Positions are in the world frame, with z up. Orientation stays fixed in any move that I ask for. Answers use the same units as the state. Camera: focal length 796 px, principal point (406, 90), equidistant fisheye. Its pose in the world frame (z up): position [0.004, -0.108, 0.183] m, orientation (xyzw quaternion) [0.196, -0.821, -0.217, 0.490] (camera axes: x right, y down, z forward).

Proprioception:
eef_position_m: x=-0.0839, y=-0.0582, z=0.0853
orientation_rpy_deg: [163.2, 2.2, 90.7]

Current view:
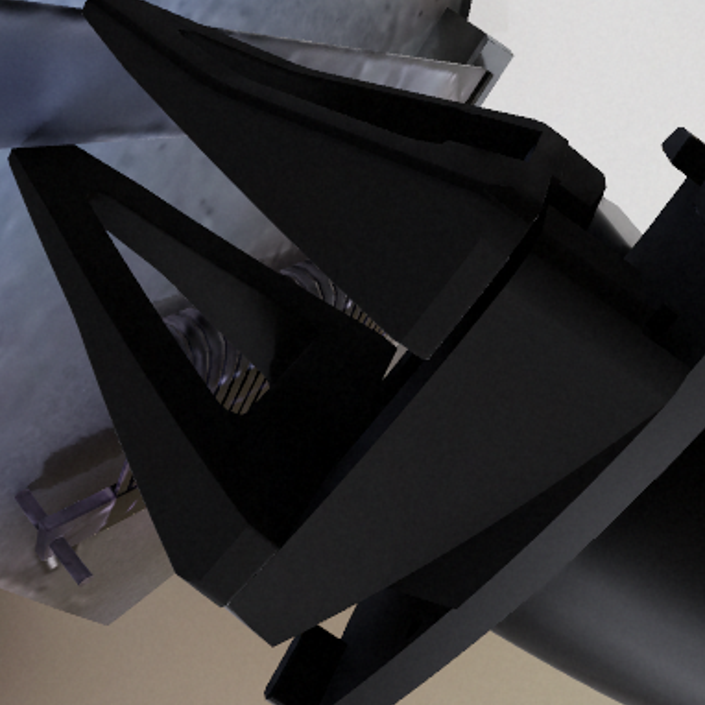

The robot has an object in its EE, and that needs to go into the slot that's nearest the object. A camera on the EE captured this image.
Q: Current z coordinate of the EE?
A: 0.0853
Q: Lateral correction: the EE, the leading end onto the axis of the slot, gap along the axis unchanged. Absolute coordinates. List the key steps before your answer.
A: Now at x=-0.0839, y=-0.0582, z=0.0853
Move by x=-0.0009, y=0.0027, z=0.0017
x: -0.0839 - 0.0009 = -0.0848
y: -0.0582 + 0.0027 = -0.0555
z: 0.0853 + 0.0017 = 0.0870
Answer: x=-0.0848, y=-0.0555, z=0.0870
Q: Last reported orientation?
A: [163.2, 2.2, 90.7]
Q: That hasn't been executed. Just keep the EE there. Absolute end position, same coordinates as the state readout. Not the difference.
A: x=-0.0839, y=-0.0582, z=0.0853
